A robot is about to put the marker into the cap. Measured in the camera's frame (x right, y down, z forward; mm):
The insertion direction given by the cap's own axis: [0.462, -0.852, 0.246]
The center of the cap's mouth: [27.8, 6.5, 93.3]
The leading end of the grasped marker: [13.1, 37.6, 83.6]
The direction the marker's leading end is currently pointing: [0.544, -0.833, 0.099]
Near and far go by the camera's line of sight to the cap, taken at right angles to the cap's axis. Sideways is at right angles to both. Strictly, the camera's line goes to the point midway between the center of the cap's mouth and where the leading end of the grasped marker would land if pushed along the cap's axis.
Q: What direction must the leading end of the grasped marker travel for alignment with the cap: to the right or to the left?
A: Left
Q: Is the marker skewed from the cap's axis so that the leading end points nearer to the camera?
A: Yes
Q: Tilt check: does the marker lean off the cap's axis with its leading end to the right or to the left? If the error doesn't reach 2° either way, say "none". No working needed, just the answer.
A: Right
